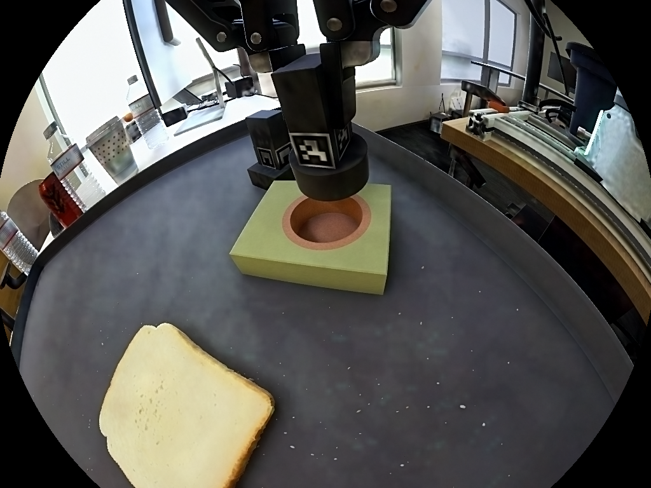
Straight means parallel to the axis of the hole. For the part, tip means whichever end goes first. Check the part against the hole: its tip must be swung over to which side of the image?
Left
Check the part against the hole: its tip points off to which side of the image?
Right
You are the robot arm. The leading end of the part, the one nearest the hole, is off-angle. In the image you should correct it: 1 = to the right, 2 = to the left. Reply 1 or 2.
2
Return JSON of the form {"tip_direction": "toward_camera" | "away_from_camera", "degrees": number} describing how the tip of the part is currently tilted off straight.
{"tip_direction": "away_from_camera", "degrees": 8}
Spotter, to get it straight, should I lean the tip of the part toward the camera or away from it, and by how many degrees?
Toward the camera, 8°
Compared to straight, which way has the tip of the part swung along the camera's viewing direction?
Away from the camera
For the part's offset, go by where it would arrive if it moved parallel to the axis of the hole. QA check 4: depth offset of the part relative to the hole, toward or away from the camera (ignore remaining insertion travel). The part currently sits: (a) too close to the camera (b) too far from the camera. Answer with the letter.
b
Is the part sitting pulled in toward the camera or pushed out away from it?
Pushed out away from the camera, 9.8 mm.
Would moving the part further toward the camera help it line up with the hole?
Yes
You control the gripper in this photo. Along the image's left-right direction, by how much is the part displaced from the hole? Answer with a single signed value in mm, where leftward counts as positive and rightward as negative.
-7.0 mm
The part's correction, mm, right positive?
-7.0 mm
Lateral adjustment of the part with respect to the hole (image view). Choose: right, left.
Left
